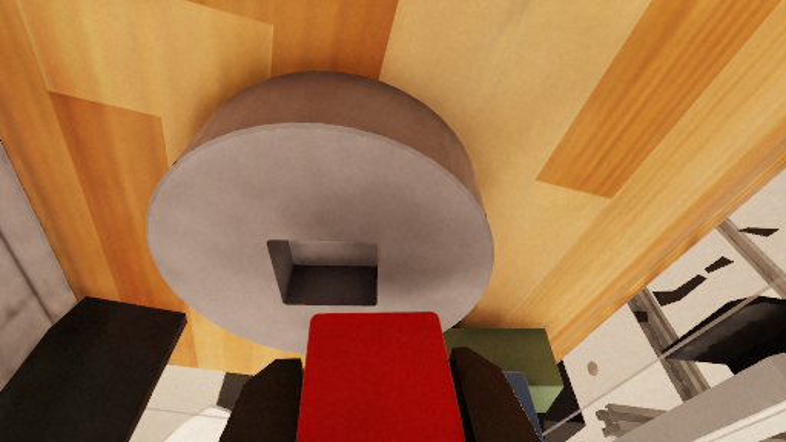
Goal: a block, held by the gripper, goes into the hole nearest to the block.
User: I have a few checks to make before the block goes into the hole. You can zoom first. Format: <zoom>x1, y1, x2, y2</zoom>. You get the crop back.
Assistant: <zoom>160, 42, 560, 442</zoom>
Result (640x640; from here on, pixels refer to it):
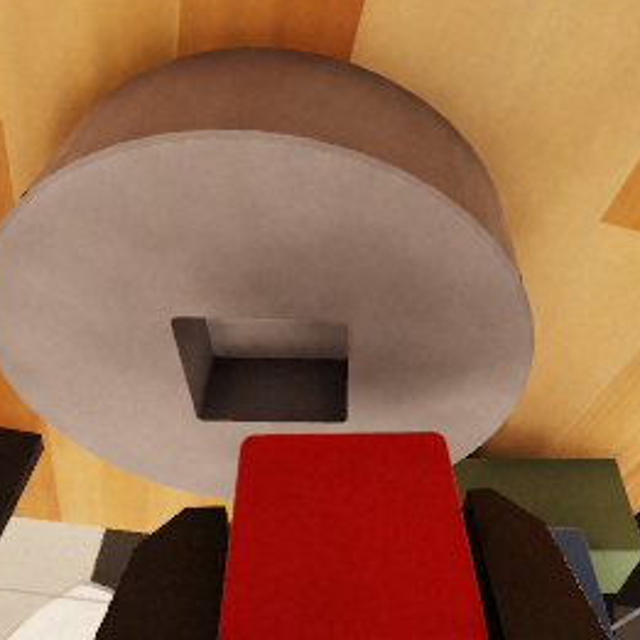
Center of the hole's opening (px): (266, 375)
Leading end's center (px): (341, 484)
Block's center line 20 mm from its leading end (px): (346, 617)
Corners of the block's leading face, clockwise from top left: (241, 430), (445, 426), (422, 527), (254, 532)
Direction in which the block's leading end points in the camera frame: [-0.07, -0.65, 0.76]
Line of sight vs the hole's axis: 51°
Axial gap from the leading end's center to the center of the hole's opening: 22.9 mm
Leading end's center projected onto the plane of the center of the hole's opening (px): (346, 373)
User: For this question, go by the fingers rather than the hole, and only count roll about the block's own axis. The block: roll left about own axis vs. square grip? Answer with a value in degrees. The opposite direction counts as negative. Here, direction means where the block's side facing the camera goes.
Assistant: -2
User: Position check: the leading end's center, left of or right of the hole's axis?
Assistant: Right
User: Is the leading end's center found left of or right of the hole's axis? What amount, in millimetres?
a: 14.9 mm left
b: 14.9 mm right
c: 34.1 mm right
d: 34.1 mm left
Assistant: b
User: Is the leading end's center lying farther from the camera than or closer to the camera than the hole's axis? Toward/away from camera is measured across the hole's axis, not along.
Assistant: Closer
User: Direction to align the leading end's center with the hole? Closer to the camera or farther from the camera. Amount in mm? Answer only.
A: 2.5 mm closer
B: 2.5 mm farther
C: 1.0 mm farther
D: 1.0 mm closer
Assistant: B
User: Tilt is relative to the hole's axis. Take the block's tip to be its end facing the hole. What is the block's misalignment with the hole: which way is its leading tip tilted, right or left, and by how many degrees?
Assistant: Left, 3 degrees
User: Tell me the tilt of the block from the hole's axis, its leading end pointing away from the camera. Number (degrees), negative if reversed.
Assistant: 2
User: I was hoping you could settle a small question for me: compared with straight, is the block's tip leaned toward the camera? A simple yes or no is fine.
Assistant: No
